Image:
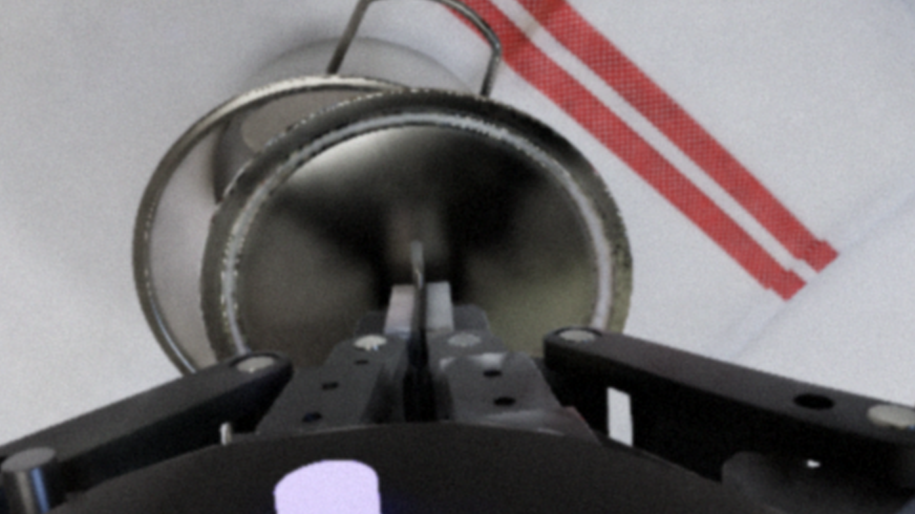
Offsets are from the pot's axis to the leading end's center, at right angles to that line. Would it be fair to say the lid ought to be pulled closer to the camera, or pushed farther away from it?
pulled

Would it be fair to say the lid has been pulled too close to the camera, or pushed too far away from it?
pushed

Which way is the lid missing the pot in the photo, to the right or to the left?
It's missing it to the right.

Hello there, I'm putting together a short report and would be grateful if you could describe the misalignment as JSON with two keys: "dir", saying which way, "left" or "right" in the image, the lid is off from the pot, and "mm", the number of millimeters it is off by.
{"dir": "right", "mm": 17.5}

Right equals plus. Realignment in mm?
-17.5 mm
